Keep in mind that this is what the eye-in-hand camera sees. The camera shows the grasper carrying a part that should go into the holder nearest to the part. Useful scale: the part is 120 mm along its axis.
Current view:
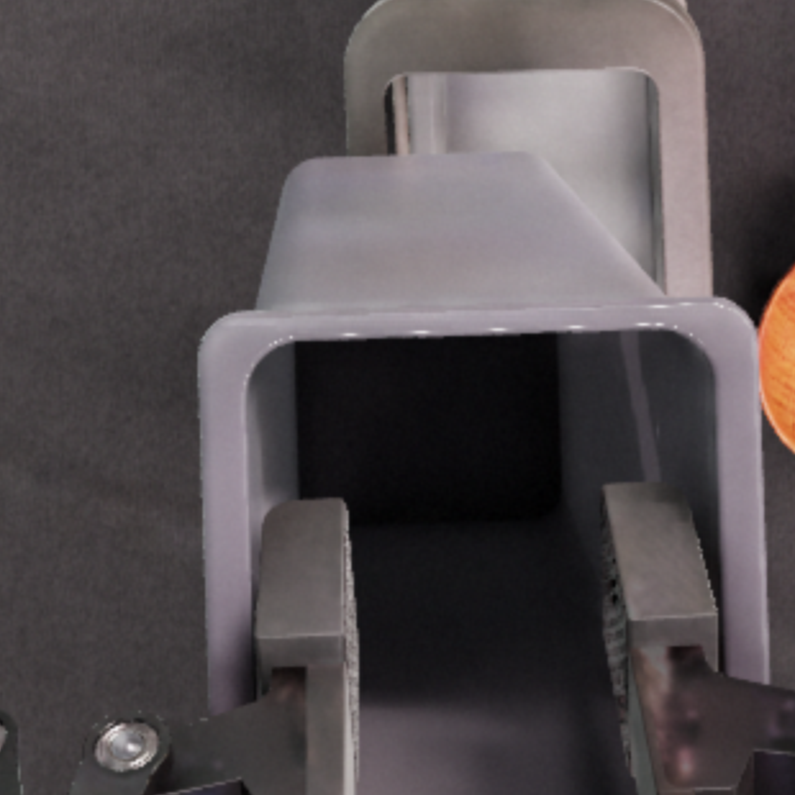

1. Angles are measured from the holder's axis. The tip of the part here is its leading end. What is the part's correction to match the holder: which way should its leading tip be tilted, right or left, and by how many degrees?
Right, 7 degrees
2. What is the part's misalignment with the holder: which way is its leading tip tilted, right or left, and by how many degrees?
Left, 7 degrees
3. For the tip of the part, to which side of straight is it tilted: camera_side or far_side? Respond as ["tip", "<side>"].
["tip", "far_side"]
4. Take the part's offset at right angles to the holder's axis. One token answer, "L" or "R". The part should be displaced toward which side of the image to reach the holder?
R
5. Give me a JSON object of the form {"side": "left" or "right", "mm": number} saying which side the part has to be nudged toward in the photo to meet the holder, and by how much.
{"side": "right", "mm": 12.6}
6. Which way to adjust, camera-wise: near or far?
Near.
